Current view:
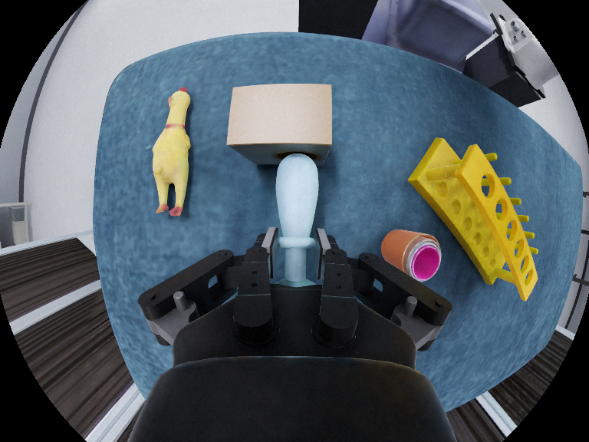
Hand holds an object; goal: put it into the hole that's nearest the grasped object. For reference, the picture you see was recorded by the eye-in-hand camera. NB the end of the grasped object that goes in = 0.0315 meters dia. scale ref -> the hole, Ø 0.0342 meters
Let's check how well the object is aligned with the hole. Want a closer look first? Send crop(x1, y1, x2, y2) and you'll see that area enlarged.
crop(180, 130, 380, 330)
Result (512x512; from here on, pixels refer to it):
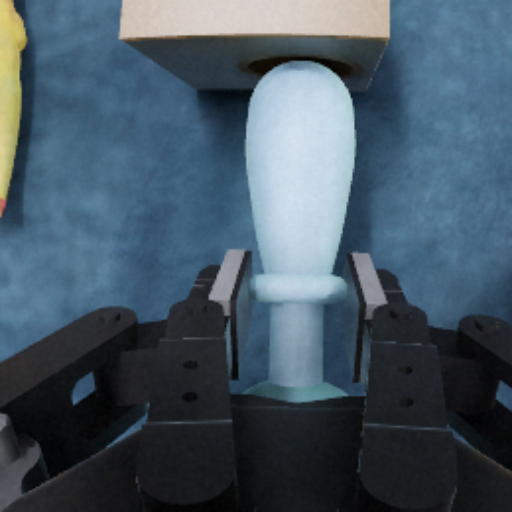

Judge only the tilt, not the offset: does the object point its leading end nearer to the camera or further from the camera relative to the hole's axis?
further

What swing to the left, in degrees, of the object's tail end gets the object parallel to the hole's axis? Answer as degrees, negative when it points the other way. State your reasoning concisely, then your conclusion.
Leading end at (301, 65)
50 mm back along its center line: (298, 229)
If it were straight, that would be at (296, 230)
The difference has a component of 2.1 px to the right
At about 3.45 px/mm, that's 2.1 / 3.45 = 0.6 mm
Its tail end leans asin(0.6 / 50) = 1° that way, so its leading end points to the left
Answer: 1

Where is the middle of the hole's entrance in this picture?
(300, 68)

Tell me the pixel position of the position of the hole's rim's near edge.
(300, 56)

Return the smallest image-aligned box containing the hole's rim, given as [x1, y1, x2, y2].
[247, 56, 353, 78]

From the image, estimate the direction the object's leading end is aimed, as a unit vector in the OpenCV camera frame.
[0.02, -0.99, 0.11]

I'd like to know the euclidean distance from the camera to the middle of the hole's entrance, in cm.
17.6 cm

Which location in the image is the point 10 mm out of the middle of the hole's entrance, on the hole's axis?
(299, 98)

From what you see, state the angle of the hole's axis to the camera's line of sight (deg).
78

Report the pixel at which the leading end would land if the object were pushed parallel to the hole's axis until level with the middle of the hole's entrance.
(302, 60)

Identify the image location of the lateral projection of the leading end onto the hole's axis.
(300, 72)
